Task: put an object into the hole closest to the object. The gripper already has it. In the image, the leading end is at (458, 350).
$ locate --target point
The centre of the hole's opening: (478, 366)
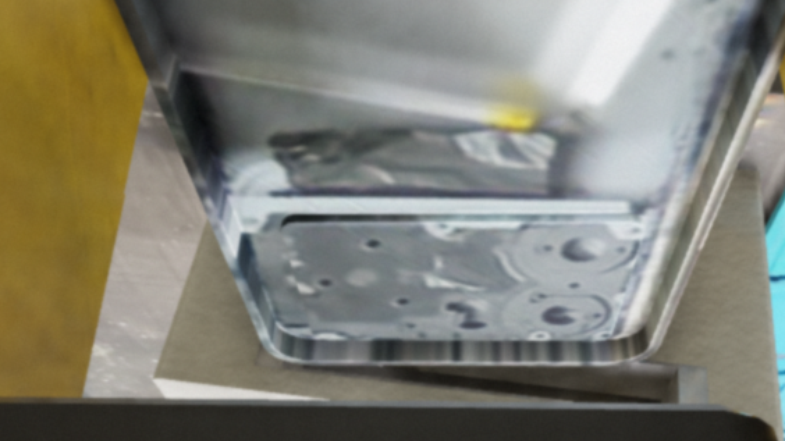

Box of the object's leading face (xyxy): [291, 334, 628, 366]
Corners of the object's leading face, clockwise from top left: (294, 334), (624, 335), (628, 366), (291, 365)
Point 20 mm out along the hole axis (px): (480, 321)
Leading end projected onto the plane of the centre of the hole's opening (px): (458, 352)
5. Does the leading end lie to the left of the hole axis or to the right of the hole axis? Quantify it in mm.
4.2 mm left
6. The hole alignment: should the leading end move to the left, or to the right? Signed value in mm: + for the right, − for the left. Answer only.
4.2
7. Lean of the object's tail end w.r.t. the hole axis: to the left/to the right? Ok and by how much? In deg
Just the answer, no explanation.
0 degrees
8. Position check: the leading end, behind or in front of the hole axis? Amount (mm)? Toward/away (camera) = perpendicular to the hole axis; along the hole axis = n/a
2.8 mm behind
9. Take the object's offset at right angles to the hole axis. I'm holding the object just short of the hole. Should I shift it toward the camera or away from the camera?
I should shift it toward the camera.
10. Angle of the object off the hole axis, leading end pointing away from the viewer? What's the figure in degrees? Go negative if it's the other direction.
-1
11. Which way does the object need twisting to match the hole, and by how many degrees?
Clockwise, 7°
